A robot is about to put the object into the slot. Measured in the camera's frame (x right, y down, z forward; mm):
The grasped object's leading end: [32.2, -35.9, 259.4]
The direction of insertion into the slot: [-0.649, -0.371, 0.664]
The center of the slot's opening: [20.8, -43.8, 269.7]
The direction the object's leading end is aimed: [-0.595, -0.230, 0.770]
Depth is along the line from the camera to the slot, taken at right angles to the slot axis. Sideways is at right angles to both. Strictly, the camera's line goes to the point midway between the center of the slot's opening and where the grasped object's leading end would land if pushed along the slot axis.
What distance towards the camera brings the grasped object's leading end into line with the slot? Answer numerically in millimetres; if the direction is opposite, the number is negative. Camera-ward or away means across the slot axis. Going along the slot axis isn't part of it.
1.2
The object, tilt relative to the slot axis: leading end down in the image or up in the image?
down
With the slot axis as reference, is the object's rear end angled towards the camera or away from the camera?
towards
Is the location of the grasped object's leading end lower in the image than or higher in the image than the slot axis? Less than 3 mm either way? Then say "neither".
neither
